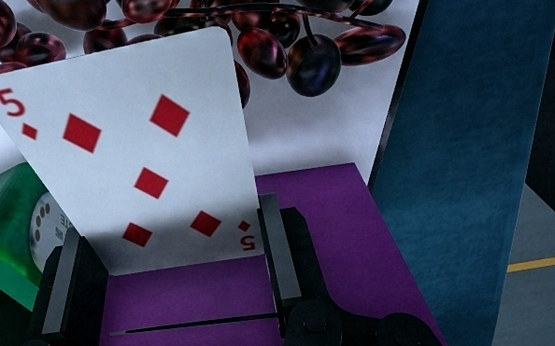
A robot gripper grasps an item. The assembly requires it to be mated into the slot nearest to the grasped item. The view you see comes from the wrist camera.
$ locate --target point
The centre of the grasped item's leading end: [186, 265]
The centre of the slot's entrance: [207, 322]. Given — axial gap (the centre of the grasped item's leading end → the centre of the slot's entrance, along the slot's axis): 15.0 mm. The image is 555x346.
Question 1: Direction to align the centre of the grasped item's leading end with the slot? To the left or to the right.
Right
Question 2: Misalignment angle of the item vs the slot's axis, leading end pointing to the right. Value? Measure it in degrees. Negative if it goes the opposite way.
4
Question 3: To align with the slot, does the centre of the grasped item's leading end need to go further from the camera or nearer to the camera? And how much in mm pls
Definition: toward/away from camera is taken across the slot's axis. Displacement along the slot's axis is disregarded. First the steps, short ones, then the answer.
Leading end at [186, 265], slot at [207, 322]
Gap along the axis ≈ 15.0 mm
Pushed straight in, it lands at [194, 291]
Its miss has a component of 33.5 px further from the camera
Scale that way ≈ 2.46 px/mm
Offset = 33.5 / 2.46 = 13.6 mm
Final answer: Nearer, 13.6 mm
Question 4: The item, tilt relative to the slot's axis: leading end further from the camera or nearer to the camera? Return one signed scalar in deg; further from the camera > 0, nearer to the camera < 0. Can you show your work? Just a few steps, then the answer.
If it were straight, the item would be seen about 40° from end-on
It's seen about 33° from end-on
Its back end leans 40 - 33 = 7° nearer to the camera, so its leading end points further from the camera
Final answer: 7
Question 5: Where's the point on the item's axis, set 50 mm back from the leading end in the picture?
[143, 167]
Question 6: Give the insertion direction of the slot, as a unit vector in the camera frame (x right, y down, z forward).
[0.17, 0.80, 0.57]
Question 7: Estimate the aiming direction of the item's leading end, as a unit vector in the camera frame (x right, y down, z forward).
[0.20, 0.71, 0.68]
